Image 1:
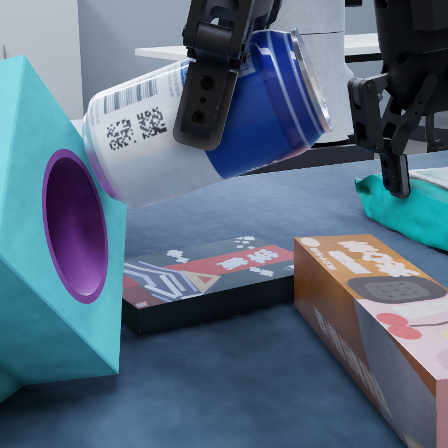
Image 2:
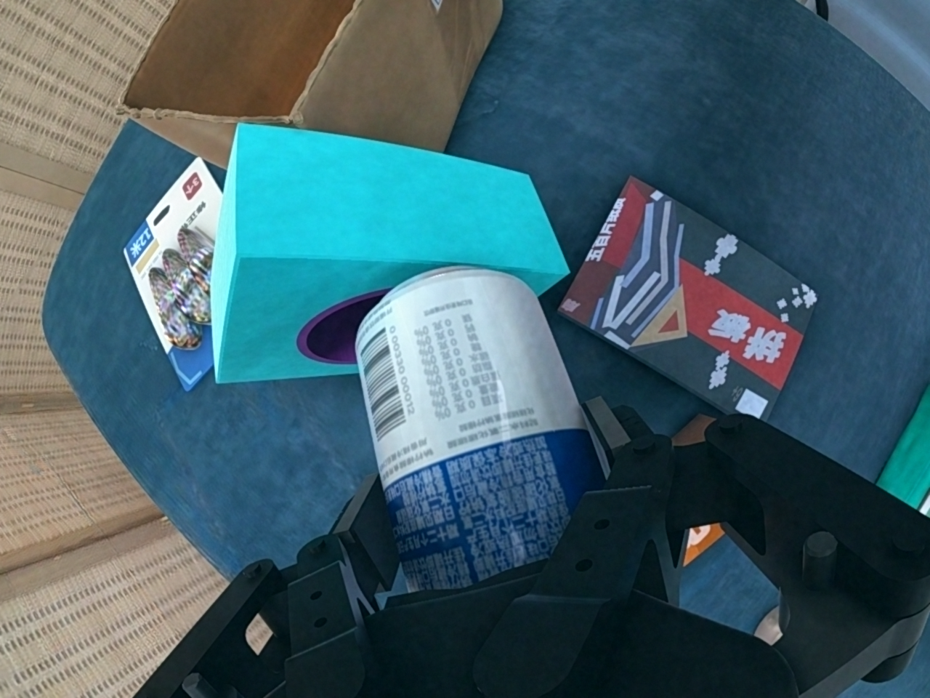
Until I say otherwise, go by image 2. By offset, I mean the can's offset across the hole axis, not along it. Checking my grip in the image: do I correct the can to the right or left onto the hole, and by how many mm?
Left, 22.6 mm
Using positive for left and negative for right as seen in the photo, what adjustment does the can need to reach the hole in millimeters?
+22.6 mm
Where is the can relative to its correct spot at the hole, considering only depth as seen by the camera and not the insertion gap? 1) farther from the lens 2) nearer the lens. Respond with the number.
2
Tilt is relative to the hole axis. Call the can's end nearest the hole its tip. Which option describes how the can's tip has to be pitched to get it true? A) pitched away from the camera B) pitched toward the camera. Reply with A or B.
B
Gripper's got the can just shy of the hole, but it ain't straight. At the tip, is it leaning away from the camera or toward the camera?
Away
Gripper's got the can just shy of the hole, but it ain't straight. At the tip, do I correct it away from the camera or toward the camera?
Toward
